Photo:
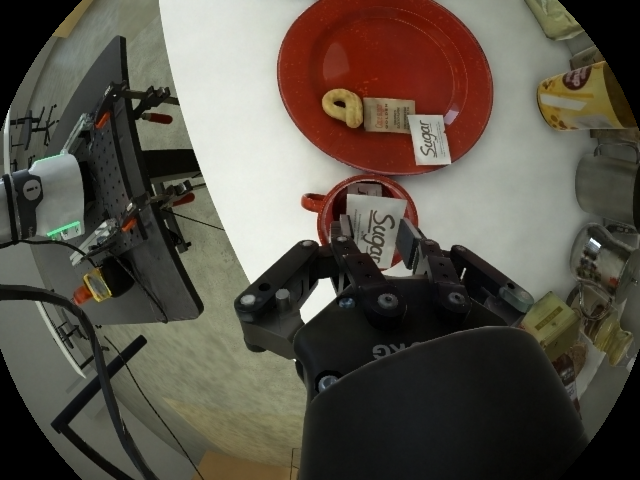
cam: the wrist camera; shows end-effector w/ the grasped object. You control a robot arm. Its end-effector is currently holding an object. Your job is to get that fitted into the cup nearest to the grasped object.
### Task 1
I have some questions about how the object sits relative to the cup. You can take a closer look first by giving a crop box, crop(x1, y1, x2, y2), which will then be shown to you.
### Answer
crop(290, 150, 470, 330)
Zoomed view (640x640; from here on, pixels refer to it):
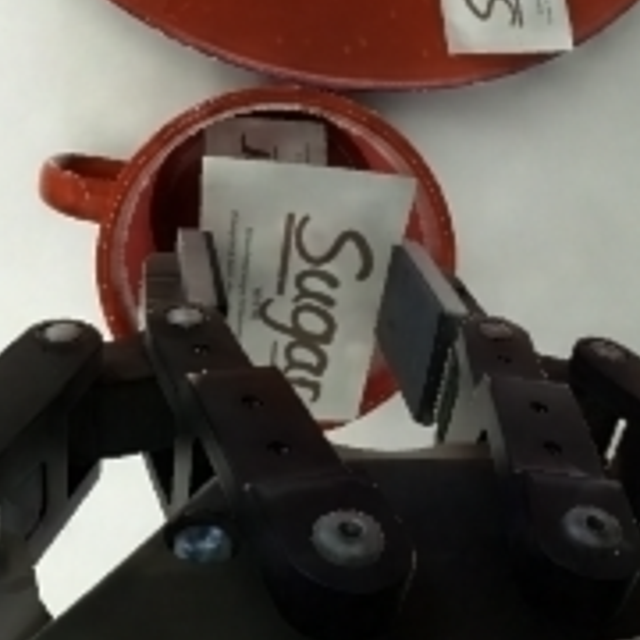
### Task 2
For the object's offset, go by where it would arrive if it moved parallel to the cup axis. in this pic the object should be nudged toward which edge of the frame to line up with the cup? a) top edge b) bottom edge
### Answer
b
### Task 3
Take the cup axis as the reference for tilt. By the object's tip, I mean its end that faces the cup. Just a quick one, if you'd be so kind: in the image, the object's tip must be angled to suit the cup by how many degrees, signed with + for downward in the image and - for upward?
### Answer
+15°
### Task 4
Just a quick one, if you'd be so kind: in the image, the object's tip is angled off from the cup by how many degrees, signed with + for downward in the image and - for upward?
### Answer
-15°
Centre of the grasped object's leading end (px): [286, 305]
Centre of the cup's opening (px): [278, 273]
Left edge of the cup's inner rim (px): [108, 266]
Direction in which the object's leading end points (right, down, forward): [0.12, -0.55, 0.83]
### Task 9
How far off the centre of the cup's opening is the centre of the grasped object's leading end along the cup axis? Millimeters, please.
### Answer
Unclear at this size: probably 29 to 51 mm. A closer look would settle it.
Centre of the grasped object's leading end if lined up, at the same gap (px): [284, 314]
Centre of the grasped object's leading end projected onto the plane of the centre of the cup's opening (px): [279, 266]
